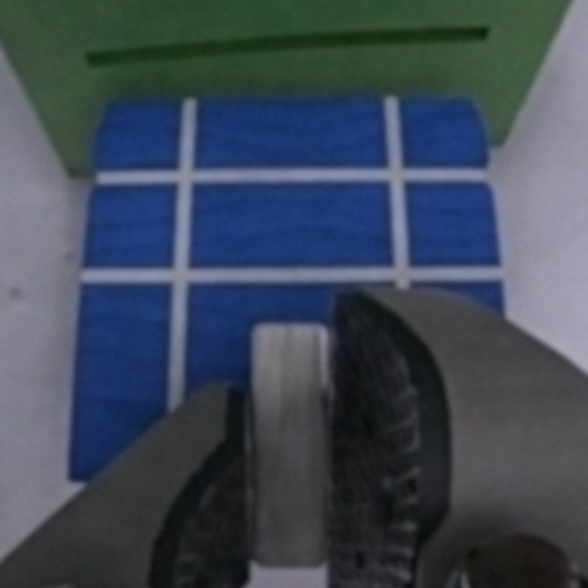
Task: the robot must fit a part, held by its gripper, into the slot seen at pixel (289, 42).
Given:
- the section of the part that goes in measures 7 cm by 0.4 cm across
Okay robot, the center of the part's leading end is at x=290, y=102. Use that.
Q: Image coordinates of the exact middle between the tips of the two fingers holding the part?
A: x=288, y=405
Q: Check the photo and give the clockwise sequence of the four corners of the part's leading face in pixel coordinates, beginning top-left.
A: x=105, y=100, x=475, y=97, x=471, y=108, x=110, y=111
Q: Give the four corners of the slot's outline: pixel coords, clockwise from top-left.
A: x=83, y=53, x=491, y=26, x=485, y=41, x=88, y=68
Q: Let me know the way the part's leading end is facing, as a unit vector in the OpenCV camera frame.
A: [0.01, -0.93, 0.36]
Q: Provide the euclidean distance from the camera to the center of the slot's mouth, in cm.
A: 14.2 cm
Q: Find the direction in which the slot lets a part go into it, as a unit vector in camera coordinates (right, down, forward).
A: [-0.08, -0.93, 0.36]
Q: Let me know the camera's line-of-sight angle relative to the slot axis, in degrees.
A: 54°
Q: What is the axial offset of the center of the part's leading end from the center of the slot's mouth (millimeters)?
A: 5 mm
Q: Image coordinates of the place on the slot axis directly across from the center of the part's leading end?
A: x=292, y=66
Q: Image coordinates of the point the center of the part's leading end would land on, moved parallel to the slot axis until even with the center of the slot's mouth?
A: x=288, y=79
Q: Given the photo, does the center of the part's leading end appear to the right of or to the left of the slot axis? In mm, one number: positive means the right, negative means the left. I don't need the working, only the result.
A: -1
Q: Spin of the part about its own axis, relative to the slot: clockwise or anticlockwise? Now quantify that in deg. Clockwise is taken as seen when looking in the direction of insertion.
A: anticlockwise, 1°
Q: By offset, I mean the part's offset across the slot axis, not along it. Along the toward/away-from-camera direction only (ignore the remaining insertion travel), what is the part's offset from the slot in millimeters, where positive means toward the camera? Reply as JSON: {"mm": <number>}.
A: {"mm": -11}
